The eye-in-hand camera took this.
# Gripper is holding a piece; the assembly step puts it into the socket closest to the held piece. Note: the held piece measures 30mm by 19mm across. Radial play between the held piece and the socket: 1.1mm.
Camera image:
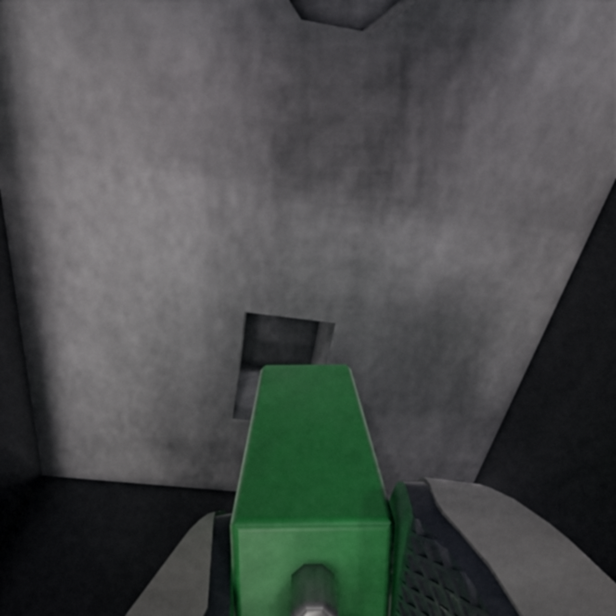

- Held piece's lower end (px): (305, 427)
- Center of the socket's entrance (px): (281, 373)
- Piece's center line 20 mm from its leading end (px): (307, 481)
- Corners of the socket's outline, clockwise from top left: (243, 311), (336, 322), (313, 427), (231, 419)
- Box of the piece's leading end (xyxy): [260, 362, 350, 487]
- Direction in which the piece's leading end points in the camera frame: [-0.02, -0.25, 0.97]
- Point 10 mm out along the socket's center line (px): (280, 400)
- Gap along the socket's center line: 15.8 mm
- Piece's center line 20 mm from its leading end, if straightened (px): (309, 504)
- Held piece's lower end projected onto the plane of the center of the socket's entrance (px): (304, 382)

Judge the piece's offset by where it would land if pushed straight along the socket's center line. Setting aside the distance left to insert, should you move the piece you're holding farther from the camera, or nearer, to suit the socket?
Nearer

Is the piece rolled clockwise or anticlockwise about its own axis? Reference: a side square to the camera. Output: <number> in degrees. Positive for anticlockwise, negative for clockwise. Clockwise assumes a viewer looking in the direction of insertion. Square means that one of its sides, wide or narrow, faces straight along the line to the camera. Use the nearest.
-2

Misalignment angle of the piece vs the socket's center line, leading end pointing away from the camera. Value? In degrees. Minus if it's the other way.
15

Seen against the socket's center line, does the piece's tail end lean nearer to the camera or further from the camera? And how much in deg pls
15° nearer

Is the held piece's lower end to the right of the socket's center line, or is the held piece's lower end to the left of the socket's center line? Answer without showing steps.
Right

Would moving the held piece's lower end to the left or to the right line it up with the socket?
Left

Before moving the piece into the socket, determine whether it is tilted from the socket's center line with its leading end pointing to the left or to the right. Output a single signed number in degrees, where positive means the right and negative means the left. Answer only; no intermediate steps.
1

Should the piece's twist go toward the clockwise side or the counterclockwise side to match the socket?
clockwise
